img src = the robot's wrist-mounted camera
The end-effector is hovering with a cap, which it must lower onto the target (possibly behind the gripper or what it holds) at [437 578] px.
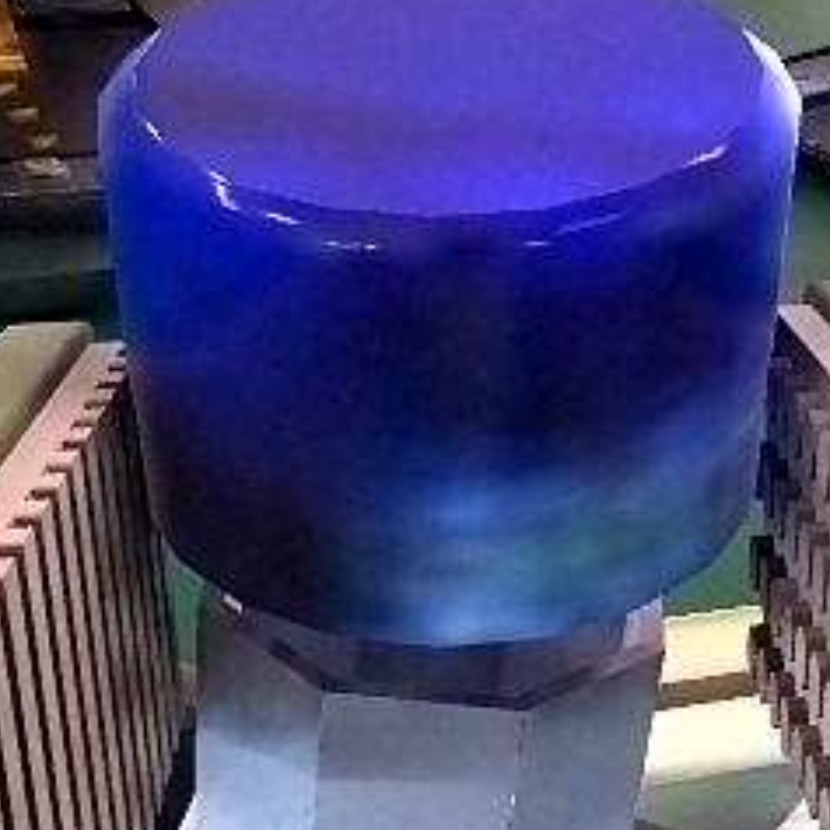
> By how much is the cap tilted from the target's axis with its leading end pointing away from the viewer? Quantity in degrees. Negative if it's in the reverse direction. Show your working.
If it were straight, the cap would be seen about 64° from end-on
It's seen about 58° from end-on
Its top leans 64 - 58 = 6° toward the viewer, so its leading end points away from the viewer
=> 6
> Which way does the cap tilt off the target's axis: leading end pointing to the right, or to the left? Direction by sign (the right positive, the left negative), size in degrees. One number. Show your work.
Leading end at [448, 458]
20 mm back along its center line: [447, 101]
If it were straight, that would be at [485, 86]
The difference has a component of 37.0 px to the left
At about 20.32 px/mm, that's 37.0 / 20.32 = 1.8 mm
Its top leans asin(1.8 / 20) = 5° that way, so its leading end points to the right
=> 5
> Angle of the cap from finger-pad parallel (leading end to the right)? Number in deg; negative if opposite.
-2
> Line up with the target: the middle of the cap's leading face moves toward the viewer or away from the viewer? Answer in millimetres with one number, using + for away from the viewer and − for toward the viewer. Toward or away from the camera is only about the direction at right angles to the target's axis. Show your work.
Leading end at [448, 458], target at [437, 578]
Gap along the axis ≈ 8.9 mm
Pushed straight on, it lands at [434, 597]
Its miss has a component of 19.2 px toward the viewer
Scale that way ≈ 8.56 px/mm
Offset = 19.2 / 8.56 = 2.2 mm
=> 2.2
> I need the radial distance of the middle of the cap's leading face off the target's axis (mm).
2.2
